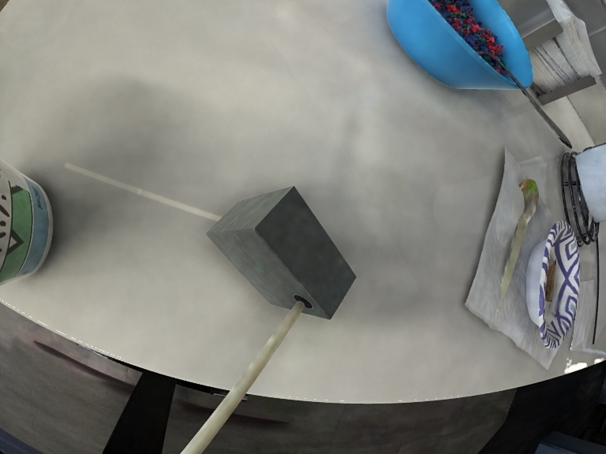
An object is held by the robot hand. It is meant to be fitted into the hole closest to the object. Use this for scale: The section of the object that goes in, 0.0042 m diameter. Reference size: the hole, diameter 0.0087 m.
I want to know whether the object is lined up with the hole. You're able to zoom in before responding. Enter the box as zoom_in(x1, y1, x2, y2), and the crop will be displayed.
zoom_in(240, 250, 340, 350)
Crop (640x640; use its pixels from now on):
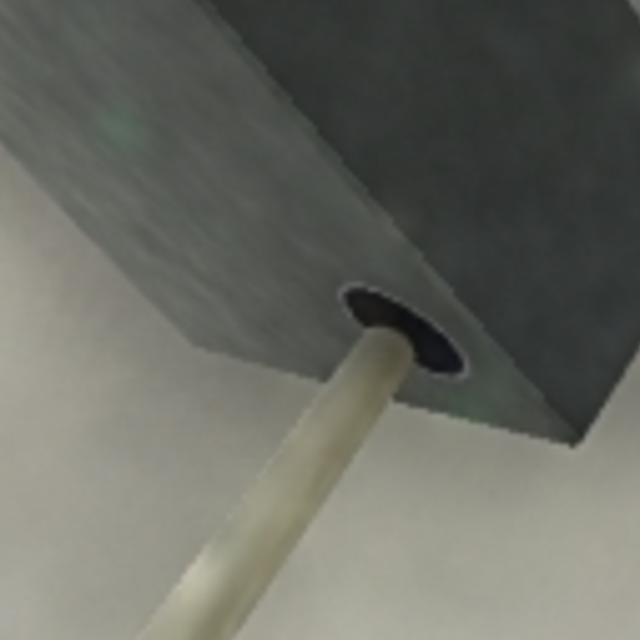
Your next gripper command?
Swing the object's rear end 10° further from the camera, pivoting on its leading end. Then guide it straight in.
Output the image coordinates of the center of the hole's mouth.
(403,332)
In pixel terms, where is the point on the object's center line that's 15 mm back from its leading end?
(266,524)
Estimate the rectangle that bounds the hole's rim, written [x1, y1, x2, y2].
[344, 288, 463, 375]
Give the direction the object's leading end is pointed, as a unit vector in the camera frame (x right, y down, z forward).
[0.49, -0.57, 0.66]
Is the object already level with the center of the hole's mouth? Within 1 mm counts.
Yes
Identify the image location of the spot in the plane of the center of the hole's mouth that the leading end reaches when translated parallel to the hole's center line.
(401,330)
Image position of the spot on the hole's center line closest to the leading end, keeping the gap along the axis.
(397,341)
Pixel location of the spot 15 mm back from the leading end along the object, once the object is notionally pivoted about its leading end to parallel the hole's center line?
(257,533)
